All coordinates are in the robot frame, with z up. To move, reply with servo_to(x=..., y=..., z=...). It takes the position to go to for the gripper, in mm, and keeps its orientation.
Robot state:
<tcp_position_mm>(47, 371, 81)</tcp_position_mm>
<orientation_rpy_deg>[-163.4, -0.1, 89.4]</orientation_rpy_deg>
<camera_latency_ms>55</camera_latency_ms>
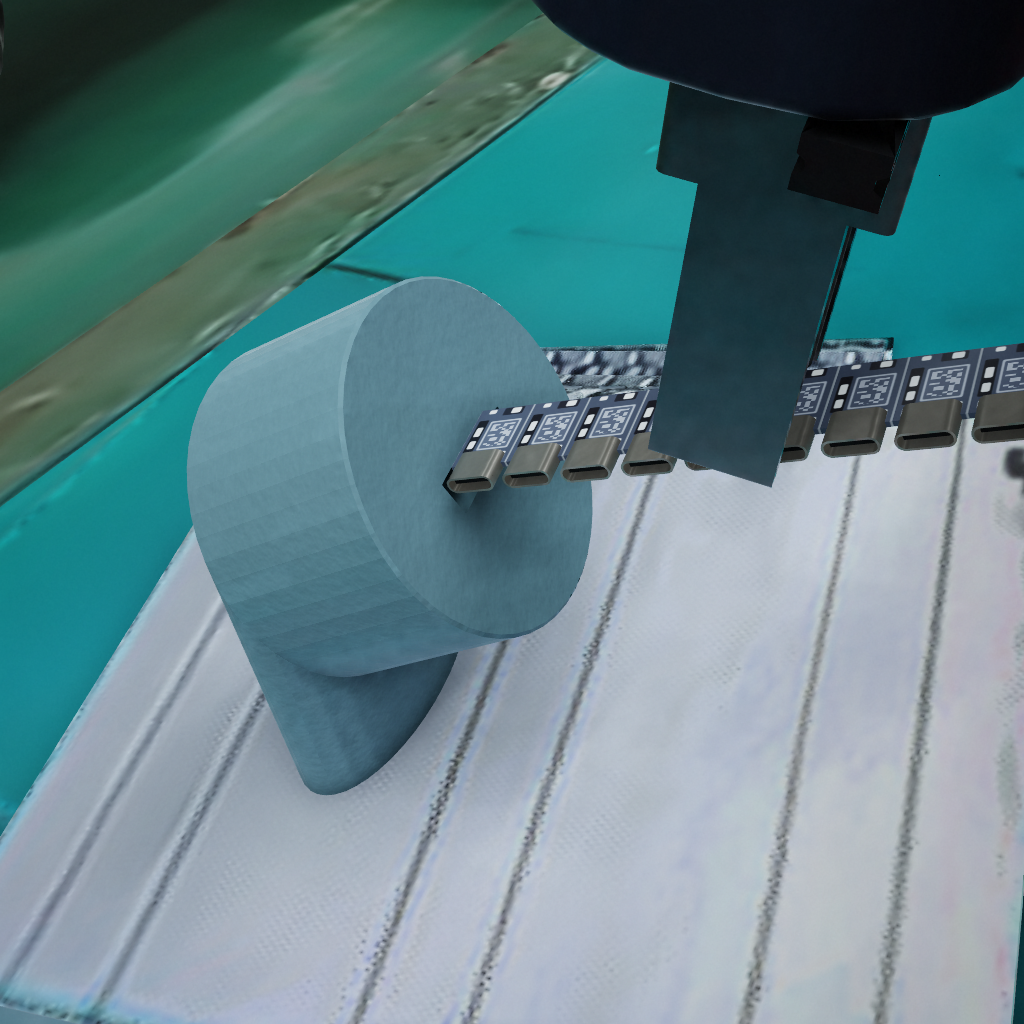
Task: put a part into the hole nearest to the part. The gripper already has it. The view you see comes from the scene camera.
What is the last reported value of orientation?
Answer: [-163.4, -0.1, 89.4]
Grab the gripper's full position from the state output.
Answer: (47, 371, 81)
